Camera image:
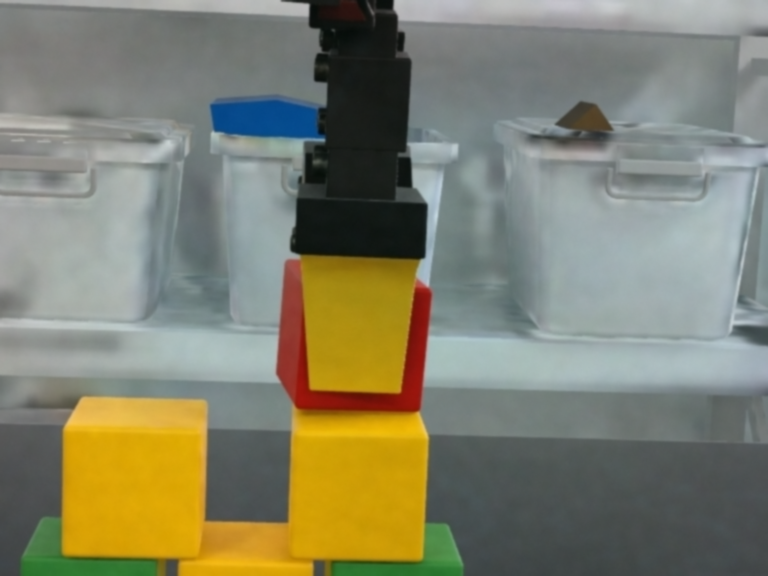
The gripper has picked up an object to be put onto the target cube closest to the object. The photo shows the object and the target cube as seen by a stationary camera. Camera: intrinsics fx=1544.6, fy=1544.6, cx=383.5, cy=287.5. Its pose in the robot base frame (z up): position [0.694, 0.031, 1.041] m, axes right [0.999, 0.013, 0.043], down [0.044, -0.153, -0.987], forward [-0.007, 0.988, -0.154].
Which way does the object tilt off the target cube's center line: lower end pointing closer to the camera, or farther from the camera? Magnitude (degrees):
Farther, 3°

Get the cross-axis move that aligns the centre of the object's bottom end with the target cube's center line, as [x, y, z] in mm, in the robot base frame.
[3.5, -15.5, 0.0]

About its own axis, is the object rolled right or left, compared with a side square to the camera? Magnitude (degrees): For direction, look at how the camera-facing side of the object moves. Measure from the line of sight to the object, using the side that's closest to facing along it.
Right, 13°

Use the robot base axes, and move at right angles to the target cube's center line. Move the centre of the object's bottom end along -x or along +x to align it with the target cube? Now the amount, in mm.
+x, 3.5 mm

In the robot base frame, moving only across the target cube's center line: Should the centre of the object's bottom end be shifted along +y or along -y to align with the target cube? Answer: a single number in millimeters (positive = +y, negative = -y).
-15.5

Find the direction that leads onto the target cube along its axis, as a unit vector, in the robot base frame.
[0.00, 0.00, -1.00]

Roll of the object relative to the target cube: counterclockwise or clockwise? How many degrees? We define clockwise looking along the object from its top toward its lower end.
Counterclockwise, 9°

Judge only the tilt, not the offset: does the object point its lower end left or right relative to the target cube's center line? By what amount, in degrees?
Left, 3°

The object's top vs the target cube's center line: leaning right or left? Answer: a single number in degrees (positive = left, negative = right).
-3

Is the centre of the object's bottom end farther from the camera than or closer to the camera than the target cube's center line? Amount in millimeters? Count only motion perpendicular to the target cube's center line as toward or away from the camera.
Farther, 15.5 mm

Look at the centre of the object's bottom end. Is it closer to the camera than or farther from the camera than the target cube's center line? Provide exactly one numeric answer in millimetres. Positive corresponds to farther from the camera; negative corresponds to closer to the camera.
15.5

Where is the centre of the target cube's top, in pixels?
(358, 416)

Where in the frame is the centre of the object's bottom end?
(345, 394)

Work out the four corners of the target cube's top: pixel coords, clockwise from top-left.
(292, 400), (417, 403), (429, 434), (293, 431)

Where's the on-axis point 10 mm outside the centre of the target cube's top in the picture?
(360, 374)

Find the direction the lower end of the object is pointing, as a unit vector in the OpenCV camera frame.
[-0.09, 0.98, 0.20]

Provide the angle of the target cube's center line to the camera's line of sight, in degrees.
76°

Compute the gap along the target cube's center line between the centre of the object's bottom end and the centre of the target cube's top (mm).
1.7 mm

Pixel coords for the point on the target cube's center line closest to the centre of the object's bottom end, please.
(358, 409)

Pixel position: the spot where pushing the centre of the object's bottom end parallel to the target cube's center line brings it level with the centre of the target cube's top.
(345, 401)
